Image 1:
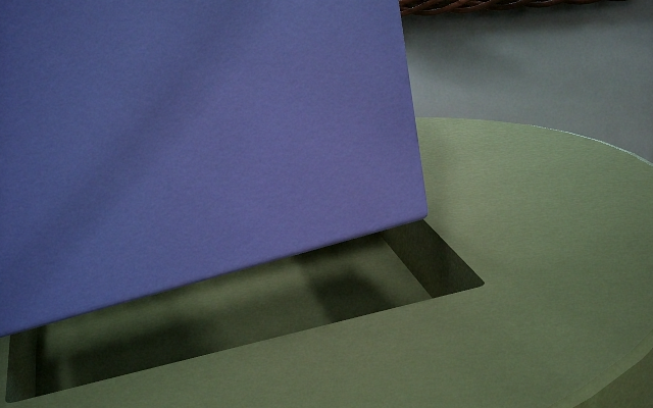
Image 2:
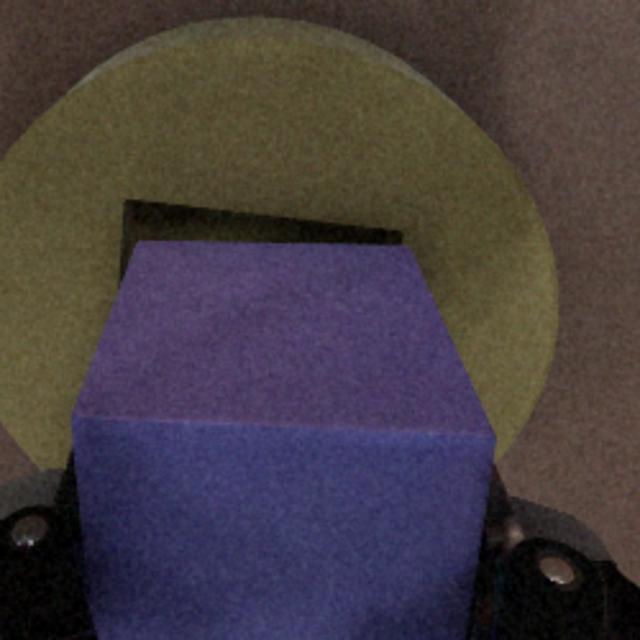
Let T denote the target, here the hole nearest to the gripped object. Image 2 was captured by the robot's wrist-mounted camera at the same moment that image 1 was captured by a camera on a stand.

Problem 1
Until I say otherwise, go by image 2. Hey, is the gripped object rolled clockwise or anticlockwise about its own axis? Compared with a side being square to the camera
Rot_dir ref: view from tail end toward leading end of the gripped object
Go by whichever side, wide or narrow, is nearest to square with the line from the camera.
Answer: clockwise
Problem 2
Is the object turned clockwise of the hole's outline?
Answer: No.
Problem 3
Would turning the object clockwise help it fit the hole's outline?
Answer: Yes.
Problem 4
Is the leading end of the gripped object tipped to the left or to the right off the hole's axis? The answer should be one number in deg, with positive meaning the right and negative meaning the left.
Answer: 0.2
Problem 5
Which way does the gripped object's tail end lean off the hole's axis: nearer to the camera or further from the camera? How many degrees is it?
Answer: 0.3° further
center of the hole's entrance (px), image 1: (219, 258)
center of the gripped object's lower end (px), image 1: (174, 214)
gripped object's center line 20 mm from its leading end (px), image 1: (147, 90)
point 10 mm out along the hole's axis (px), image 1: (207, 199)
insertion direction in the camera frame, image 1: [0.16, 0.93, 0.33]
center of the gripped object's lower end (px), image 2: (268, 358)
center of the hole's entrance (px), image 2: (245, 336)
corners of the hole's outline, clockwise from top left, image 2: (124, 198), (404, 231), (355, 459), (110, 425)
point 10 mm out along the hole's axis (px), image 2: (245, 359)
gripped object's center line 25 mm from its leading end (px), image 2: (270, 429)
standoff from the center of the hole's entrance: 8.9 mm
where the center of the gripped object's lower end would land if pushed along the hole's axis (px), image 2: (268, 337)
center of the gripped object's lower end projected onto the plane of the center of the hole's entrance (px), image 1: (185, 267)
